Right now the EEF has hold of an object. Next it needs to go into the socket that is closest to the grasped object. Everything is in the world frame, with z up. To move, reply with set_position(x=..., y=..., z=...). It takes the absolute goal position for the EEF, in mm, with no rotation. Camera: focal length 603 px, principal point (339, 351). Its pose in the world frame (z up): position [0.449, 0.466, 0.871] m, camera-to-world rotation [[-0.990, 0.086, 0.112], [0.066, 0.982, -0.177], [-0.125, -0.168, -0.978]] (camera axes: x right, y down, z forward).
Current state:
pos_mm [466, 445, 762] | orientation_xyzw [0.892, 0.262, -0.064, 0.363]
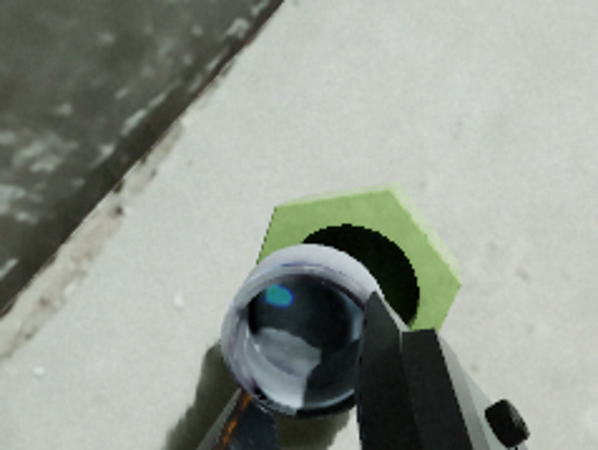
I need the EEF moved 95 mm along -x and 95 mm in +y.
set_position(x=371, y=540, z=762)

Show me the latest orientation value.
[0.892, 0.262, -0.064, 0.363]
